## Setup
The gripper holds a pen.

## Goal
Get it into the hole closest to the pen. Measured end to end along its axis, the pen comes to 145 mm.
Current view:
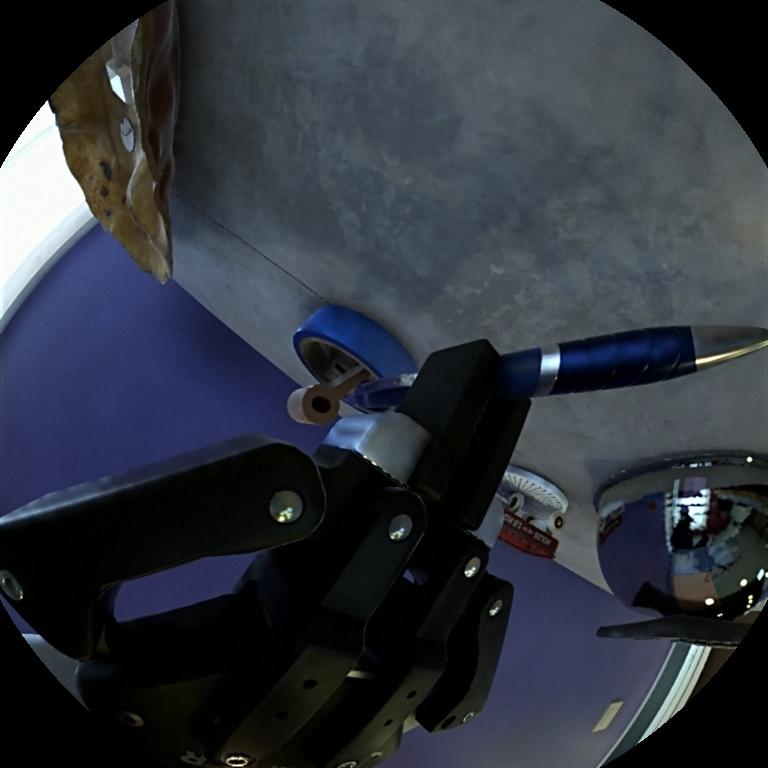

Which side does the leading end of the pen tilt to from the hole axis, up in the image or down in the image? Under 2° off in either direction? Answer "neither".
neither
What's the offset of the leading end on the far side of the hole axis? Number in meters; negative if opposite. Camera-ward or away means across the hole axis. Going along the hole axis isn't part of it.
-0.0049
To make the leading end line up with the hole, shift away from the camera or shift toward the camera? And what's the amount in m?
away, 0.0049 m
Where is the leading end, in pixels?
(351,397)
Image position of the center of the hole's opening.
(321,404)
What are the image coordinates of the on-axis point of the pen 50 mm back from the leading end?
(418,389)
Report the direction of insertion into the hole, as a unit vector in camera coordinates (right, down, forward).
[-0.52, 0.08, 0.85]
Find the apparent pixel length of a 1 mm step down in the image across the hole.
1.6
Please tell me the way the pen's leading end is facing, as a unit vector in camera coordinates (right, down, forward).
[-0.53, 0.10, 0.84]
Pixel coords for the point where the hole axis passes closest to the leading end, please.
(361,401)
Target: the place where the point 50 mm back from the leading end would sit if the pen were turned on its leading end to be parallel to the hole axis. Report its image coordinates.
(417,391)
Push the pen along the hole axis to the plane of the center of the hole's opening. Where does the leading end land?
(313,401)
